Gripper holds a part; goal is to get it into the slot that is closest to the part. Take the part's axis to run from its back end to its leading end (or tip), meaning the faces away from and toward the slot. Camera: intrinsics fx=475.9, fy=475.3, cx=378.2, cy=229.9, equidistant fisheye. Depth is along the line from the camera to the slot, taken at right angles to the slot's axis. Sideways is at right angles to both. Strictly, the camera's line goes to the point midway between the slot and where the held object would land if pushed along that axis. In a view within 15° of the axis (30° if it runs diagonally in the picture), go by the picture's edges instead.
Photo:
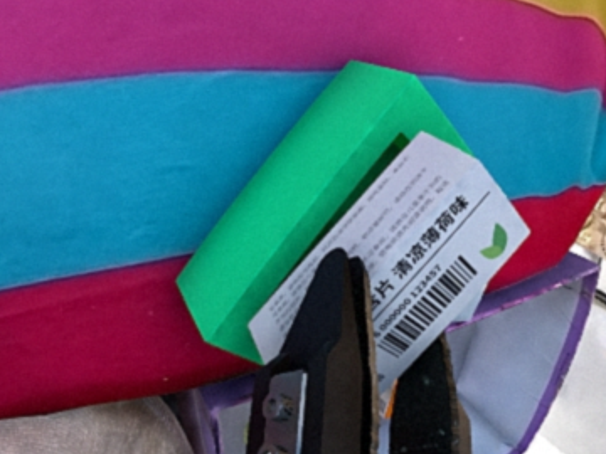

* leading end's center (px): (367, 257)
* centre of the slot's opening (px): (358, 248)
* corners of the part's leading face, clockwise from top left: (419, 129), (476, 196), (323, 364), (246, 323)
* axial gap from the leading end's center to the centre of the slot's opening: 15 mm
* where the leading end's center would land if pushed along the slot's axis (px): (342, 237)
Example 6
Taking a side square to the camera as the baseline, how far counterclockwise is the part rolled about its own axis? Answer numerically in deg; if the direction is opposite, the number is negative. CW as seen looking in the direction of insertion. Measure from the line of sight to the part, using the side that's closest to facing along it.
6.9
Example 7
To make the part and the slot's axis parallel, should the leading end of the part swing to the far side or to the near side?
near side
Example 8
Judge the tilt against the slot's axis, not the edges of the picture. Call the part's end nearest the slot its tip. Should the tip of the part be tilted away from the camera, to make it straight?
No
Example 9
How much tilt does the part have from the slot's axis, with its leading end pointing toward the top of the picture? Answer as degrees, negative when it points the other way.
5.4
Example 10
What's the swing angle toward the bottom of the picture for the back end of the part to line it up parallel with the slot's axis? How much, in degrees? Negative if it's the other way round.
-5.4
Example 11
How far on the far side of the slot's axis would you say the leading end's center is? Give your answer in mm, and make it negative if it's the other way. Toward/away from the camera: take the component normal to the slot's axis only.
-9
